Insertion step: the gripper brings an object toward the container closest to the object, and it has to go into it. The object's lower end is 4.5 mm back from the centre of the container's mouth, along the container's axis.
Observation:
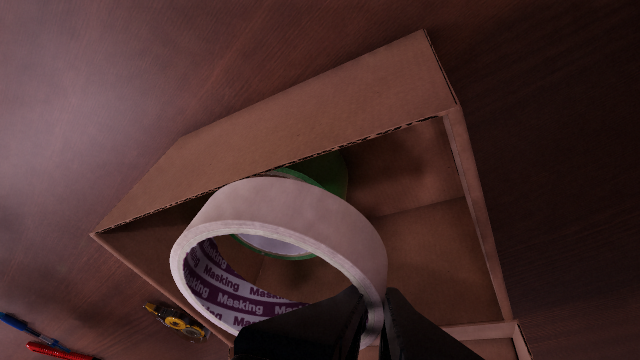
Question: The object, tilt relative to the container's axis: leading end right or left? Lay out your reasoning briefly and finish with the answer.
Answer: Leading end at [290, 254]
20 mm back along its center line: [276, 290]
If it were straight, that would be at [280, 291]
The difference has a component of 3.8 px left
At about 2.37 px/mm, that's 3.8 / 2.37 = 1.6 mm
Its tail end leans asin(1.6 / 20) = 5° that way, so its leading end points right
Answer: Right
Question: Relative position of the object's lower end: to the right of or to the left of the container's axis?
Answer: Left
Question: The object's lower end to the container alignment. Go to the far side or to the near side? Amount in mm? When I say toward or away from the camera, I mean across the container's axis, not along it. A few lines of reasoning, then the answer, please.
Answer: Leading end at [290, 254], container at [296, 276]
Gap along the axis ≈ 4.5 mm
Pushed straight in, it lands at [292, 246]
Its miss has a component of 27.4 px to the near side
Scale that way ≈ 1.19 px/mm
Offset = 27.4 / 1.19 = 23.0 mm
Answer: 23.0 mm to the far side
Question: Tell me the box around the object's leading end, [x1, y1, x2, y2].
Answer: [201, 176, 387, 309]
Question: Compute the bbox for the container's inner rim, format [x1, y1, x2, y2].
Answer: [92, 109, 507, 345]
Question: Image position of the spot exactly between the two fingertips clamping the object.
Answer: [374, 299]
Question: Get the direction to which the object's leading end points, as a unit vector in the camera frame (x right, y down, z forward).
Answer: [0.22, -0.59, 0.78]
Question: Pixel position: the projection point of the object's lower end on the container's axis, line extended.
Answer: [294, 283]
